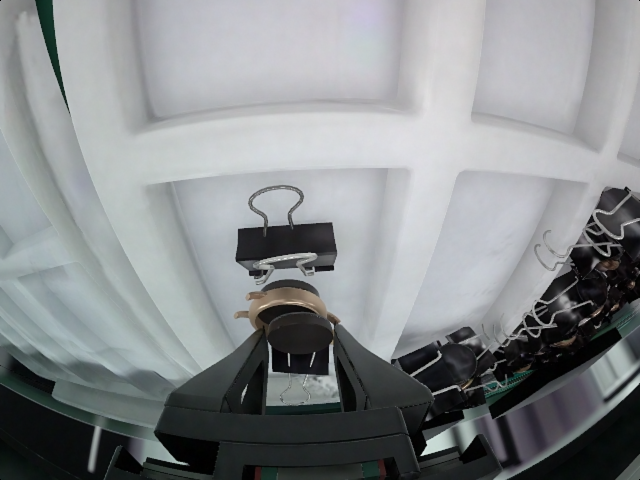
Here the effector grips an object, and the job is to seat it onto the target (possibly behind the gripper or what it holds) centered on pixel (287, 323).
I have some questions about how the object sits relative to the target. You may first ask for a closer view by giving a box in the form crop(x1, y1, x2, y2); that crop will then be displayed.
crop(210, 210, 400, 400)
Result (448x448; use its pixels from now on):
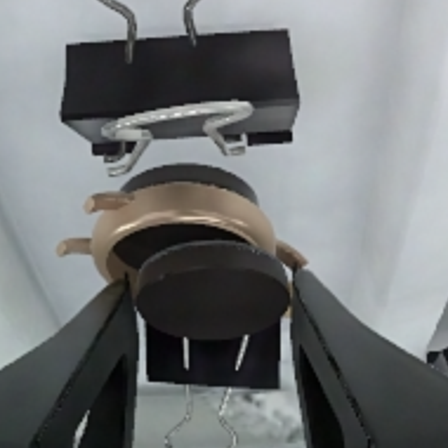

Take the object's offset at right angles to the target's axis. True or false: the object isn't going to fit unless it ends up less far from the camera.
True

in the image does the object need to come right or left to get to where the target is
left

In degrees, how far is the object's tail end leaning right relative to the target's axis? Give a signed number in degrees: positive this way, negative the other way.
0

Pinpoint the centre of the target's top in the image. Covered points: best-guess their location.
(183, 268)

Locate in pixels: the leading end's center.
(212, 281)

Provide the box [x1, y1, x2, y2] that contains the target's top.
[95, 215, 270, 310]

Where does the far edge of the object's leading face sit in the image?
(212, 315)

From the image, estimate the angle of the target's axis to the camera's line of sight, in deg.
57 degrees

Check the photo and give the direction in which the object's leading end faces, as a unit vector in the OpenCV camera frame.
[-0.07, -0.65, 0.76]

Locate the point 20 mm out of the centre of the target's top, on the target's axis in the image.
(184, 348)

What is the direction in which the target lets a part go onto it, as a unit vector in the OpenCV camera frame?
[-0.08, -0.64, 0.76]

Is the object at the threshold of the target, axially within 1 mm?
yes

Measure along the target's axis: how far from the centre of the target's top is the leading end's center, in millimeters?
1 mm

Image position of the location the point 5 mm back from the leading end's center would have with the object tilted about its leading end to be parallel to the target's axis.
(213, 299)

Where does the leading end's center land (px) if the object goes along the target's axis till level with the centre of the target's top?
(212, 279)
